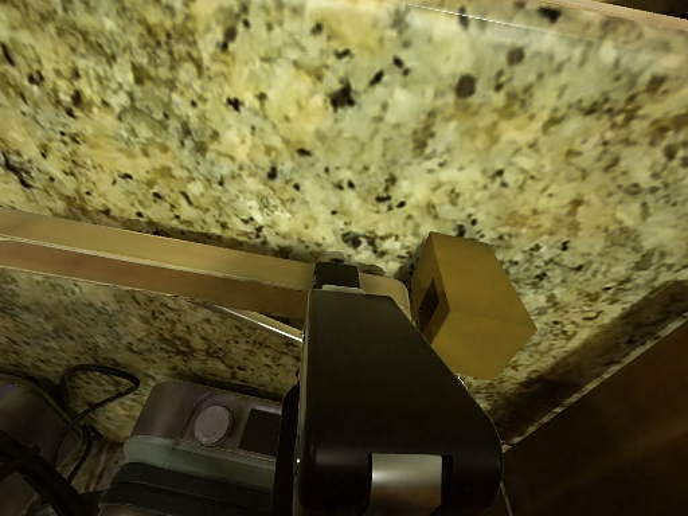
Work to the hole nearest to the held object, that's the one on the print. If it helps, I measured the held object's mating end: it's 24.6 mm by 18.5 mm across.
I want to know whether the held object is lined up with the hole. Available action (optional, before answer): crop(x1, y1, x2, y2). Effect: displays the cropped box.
crop(230, 180, 480, 430)
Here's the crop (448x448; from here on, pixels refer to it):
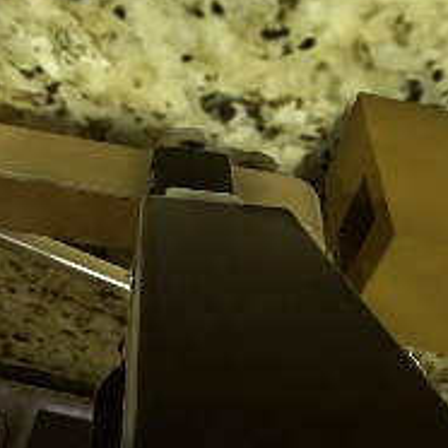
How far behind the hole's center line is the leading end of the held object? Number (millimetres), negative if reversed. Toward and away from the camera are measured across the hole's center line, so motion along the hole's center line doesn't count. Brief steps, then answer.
Leading end at [320, 233], hole at [354, 227]
Gap along the axis ≈ 8.7 mm
Pushed straight in, it lands at [349, 239]
Its miss has a component of 3.1 px away from the viewer
Scale that way ≈ 1.09 px/mm
Offset = 3.1 / 1.09 = 2.8 mm
=> 2.8
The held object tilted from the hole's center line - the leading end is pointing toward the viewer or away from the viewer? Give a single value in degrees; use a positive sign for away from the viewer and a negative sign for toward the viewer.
3
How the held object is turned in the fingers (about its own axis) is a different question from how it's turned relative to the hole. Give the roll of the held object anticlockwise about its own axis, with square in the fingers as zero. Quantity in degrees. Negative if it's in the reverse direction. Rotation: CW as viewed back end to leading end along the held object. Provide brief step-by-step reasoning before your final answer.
Across its leading end, its midline runs from [317, 210] to [323, 258]
Square in the fingers, that would run from [317, 211] to [323, 257]
So it's rolled about 1° clockwise
=> -1
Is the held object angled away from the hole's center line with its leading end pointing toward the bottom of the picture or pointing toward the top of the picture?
up
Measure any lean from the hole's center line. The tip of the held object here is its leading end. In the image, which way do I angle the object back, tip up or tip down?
Tip down
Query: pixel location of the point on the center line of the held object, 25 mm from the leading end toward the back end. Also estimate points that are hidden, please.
[237, 218]
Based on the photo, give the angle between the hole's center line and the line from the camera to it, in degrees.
72
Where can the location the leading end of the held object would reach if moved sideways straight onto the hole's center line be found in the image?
[325, 221]
